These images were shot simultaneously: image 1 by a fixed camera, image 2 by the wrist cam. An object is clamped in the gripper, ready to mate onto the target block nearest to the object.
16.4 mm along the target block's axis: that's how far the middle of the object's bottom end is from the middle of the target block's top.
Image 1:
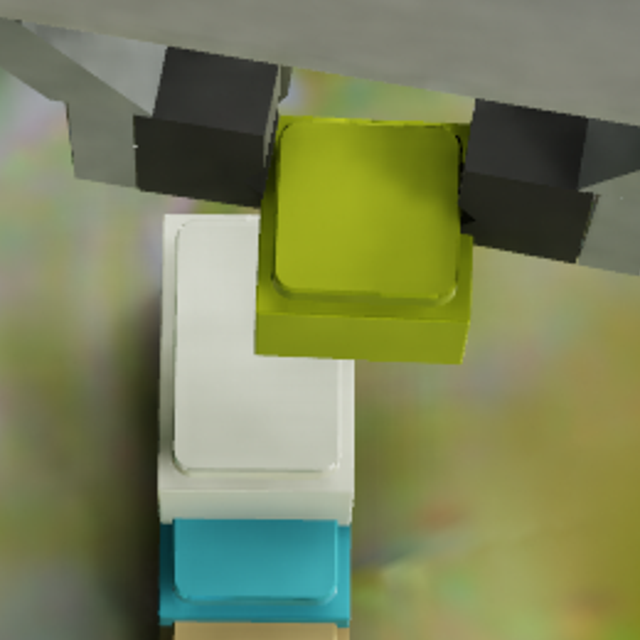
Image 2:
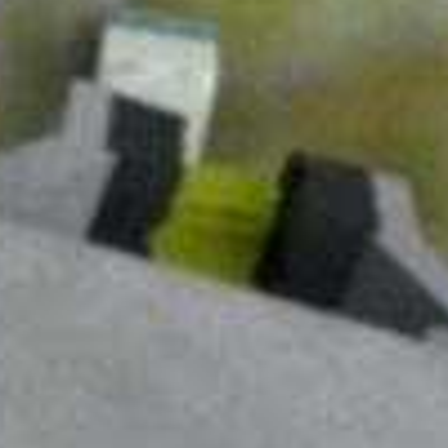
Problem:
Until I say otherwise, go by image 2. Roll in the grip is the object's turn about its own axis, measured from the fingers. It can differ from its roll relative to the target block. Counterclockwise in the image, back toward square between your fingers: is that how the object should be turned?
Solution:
No
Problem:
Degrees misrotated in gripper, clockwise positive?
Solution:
-8°
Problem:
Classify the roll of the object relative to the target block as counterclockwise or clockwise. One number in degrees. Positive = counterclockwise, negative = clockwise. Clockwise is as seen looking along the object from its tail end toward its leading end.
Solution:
-2
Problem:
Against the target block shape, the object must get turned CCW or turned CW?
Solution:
CCW
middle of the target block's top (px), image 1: (257, 343)
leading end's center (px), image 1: (361, 263)
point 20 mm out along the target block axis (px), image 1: (258, 256)
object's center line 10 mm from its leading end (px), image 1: (366, 215)
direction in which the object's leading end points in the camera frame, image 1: [0.00, 0.31, 0.95]
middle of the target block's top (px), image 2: (143, 147)
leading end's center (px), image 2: (199, 217)
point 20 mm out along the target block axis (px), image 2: (135, 230)
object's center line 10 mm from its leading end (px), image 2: (198, 262)
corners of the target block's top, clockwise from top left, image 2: (106, 70), (206, 86), (178, 222), (81, 207)
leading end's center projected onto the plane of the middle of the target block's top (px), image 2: (201, 151)
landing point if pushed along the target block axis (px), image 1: (355, 334)
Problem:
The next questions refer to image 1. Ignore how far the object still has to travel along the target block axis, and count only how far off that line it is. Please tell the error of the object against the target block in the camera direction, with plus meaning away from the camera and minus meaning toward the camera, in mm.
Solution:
+1.2 mm
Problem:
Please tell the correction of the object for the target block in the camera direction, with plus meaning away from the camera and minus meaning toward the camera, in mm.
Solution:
-1.2 mm
